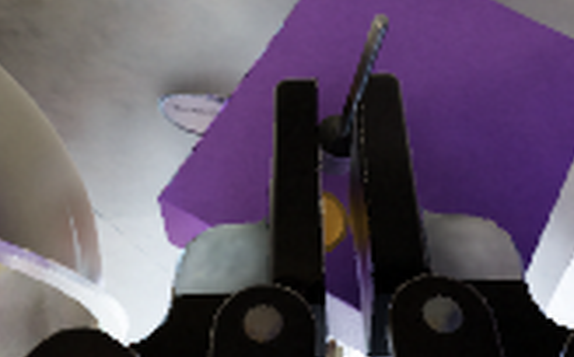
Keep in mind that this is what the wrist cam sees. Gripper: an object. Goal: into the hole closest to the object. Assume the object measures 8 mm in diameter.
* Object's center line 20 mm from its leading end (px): (355, 95)
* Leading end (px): (333, 157)
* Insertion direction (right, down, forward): [-0.10, 0.45, 0.89]
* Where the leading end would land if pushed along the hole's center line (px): (321, 196)
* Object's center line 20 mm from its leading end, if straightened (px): (350, 99)

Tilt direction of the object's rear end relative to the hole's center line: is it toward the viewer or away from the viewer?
Away

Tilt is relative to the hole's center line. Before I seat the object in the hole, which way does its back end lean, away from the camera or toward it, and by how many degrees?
Away from the camera, by 2.5 degrees.
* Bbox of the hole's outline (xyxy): [287, 194, 342, 247]
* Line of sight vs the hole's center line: 21.1 deg
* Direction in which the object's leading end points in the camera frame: [-0.13, 0.48, 0.87]
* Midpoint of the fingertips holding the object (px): (336, 112)

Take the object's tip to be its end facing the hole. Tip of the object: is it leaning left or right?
Left.

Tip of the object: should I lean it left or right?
Right.
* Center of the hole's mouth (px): (314, 220)
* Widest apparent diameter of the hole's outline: 56 px
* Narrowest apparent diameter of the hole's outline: 52 px

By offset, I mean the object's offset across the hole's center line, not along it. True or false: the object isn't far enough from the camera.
False
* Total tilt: 3.0 deg
